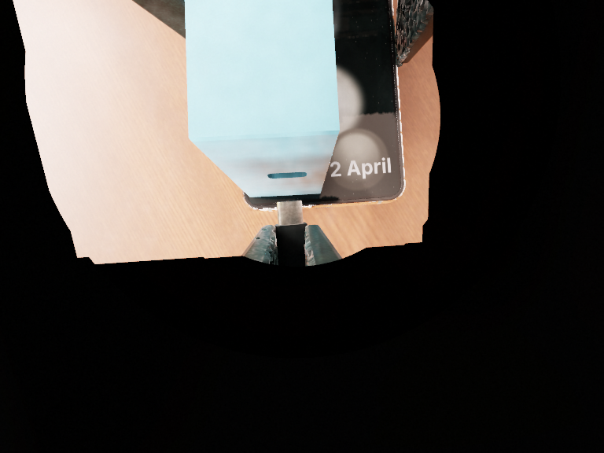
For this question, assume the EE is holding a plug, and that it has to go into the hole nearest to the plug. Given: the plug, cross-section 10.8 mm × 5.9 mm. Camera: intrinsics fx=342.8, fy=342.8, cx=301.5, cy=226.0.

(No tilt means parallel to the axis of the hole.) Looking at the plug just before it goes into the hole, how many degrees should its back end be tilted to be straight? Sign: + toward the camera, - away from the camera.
+12.1°
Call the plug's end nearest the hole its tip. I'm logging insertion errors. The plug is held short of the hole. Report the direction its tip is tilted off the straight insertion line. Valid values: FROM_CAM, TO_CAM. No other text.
TO_CAM
